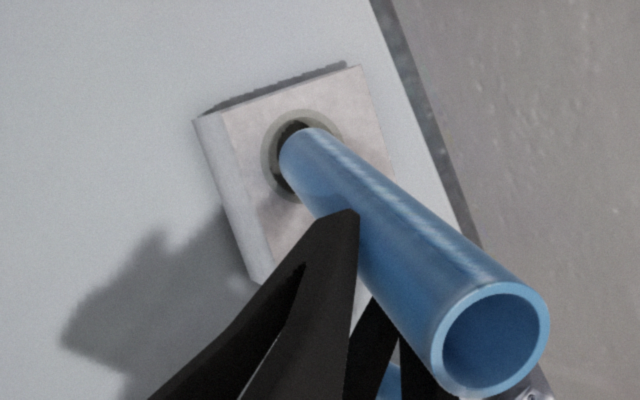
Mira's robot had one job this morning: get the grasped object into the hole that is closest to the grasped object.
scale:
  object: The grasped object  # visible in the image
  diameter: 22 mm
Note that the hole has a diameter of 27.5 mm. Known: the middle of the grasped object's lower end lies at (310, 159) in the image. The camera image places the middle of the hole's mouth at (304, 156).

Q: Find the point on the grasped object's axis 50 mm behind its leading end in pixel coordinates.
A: (359, 208)

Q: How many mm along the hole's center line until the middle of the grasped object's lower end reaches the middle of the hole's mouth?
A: 5.4 mm

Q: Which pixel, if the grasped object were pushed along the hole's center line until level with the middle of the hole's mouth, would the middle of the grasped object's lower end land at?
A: (303, 159)

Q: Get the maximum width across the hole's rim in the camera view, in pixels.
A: 79 px

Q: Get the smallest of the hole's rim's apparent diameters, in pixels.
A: 71 px

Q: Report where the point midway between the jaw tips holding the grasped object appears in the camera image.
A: (376, 240)

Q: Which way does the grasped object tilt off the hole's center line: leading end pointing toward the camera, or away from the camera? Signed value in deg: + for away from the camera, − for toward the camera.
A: 11

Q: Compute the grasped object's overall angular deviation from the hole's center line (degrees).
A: 19°
